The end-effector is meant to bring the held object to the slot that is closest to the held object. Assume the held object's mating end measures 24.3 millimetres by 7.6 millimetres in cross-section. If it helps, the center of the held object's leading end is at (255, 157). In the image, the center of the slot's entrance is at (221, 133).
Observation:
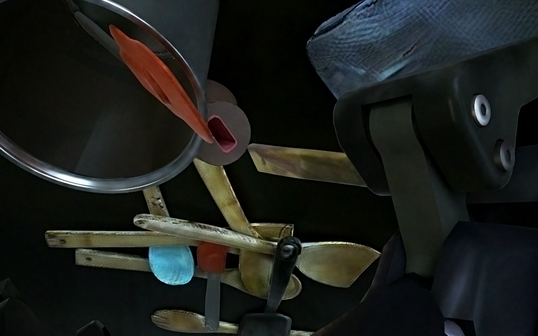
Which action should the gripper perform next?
Tilt the held object's back end 5° down in the image, pivoting on its leading end. Turn it 11° counterclockwise, as seen from its back end. Shift the held object 11 mm up in the image and 25 mm toward the camera. Then slide it straight in.
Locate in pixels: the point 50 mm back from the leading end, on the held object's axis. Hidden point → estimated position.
(283, 160)
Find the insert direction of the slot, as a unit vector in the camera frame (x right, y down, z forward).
[-0.42, -0.15, 0.89]
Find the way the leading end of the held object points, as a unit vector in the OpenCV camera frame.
[-0.43, -0.07, 0.90]
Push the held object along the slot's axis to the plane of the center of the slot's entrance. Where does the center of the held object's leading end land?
(244, 154)
